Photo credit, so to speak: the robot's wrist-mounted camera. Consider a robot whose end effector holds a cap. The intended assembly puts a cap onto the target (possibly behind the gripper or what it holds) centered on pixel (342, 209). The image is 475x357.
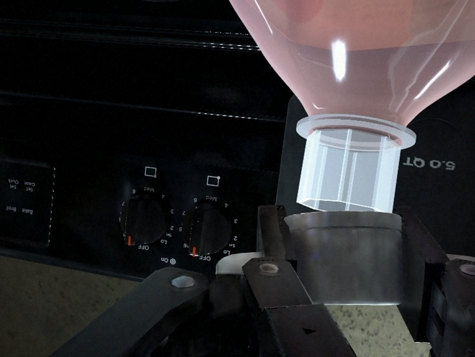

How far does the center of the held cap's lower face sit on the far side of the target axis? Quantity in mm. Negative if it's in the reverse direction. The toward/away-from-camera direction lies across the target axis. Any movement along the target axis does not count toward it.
-4.1

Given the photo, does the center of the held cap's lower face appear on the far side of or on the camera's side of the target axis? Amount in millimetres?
4.1 mm to the camera's side

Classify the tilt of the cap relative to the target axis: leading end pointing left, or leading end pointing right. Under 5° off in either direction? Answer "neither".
Left
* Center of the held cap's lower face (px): [340, 217]
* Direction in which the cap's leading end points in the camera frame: [0.00, -0.98, 0.22]
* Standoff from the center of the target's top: 3.0 mm
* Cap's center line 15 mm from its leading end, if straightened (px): [332, 272]
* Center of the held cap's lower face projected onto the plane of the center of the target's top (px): [342, 206]
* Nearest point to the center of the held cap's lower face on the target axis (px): [340, 219]
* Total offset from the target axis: 4.1 mm
